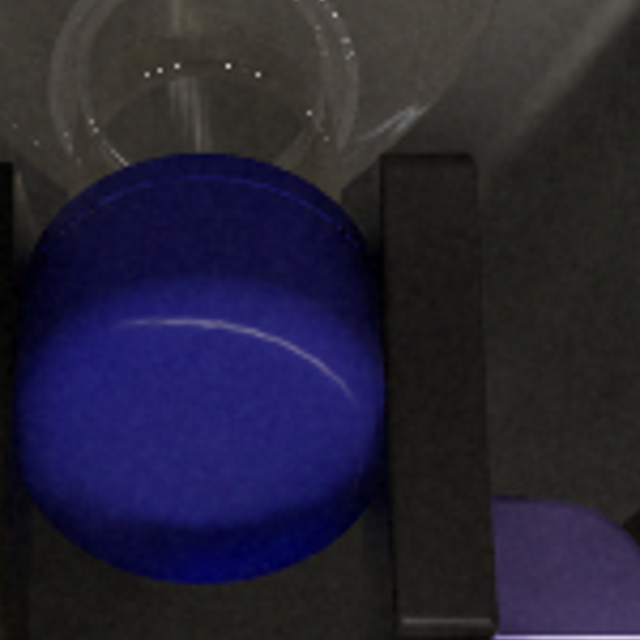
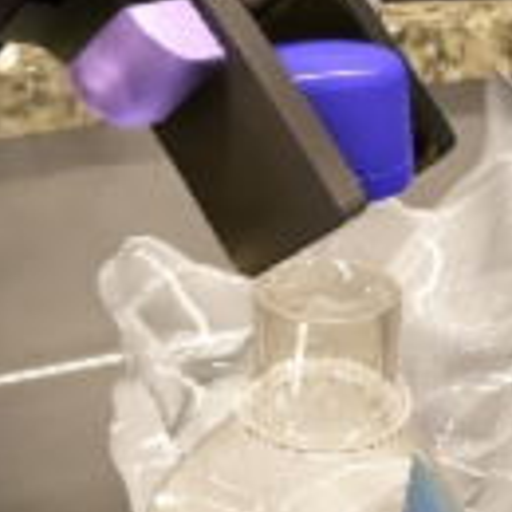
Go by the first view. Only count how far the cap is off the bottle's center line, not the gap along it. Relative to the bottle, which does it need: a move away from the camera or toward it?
toward
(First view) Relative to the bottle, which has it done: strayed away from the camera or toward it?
away
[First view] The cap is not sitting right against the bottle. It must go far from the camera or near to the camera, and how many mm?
Near to the camera, by 2.1 mm.
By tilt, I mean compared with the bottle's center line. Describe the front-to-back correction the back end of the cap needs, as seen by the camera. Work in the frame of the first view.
Leaning toward the camera
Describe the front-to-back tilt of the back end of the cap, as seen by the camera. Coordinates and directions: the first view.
Leaning away from the camera
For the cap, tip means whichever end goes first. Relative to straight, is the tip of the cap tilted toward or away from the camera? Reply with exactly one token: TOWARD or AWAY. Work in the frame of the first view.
TOWARD
